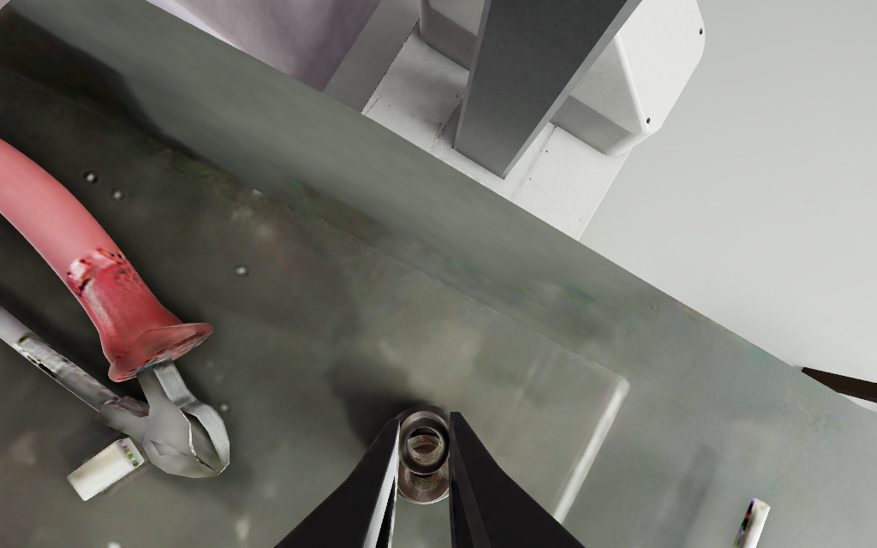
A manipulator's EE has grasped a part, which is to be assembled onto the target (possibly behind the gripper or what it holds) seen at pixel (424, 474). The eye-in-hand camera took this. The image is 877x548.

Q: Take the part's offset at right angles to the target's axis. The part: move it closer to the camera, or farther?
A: Farther

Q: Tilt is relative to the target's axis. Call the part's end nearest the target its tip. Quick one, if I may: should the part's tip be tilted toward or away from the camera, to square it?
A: Toward
